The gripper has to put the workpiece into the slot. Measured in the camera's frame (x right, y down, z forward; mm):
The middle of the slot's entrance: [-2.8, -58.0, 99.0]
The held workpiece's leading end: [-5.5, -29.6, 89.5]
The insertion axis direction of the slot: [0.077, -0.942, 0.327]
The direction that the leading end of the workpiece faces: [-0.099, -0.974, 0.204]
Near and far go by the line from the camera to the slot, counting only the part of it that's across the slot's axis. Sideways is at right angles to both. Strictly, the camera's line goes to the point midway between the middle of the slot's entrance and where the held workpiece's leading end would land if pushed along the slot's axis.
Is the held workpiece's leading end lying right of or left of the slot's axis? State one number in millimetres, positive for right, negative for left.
0
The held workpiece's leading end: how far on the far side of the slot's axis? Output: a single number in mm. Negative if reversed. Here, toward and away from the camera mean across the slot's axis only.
0
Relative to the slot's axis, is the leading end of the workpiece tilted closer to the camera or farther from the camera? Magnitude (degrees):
Closer, 6 degrees
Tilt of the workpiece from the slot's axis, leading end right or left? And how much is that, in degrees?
Left, 11 degrees
